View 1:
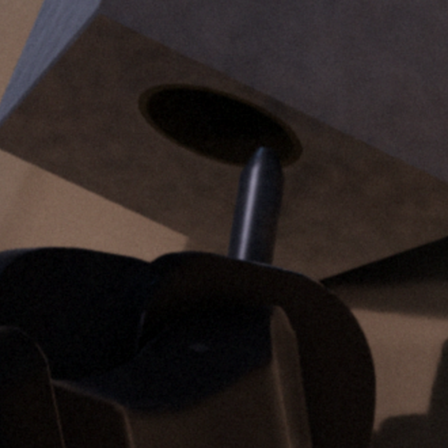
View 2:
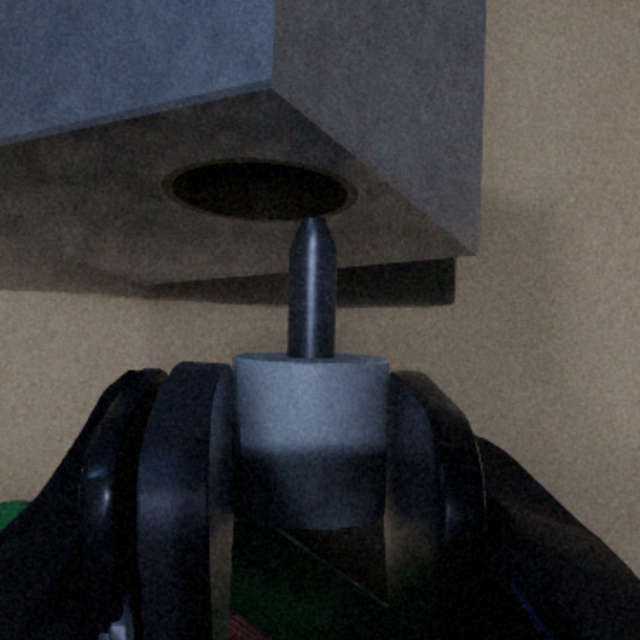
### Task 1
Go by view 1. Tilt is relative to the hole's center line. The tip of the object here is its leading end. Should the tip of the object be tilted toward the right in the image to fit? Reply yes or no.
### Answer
yes
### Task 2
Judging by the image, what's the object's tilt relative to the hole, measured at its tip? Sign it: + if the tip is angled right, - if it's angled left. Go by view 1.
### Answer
-9°
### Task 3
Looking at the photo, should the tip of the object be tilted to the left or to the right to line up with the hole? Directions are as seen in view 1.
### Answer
To the right.
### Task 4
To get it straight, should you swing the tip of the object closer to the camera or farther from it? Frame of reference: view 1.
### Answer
farther
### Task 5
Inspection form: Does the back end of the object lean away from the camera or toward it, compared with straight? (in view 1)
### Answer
The back end leans 8° away from the camera.
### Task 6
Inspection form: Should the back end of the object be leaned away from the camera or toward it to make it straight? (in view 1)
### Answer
The back end should be leaned 8° toward the camera.
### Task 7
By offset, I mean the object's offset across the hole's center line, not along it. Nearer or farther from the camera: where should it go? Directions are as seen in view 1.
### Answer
farther
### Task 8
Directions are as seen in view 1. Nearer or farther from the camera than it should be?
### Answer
nearer
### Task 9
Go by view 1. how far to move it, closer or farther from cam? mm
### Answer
farther, 2 mm
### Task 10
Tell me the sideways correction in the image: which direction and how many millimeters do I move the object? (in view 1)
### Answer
Left, 7 mm
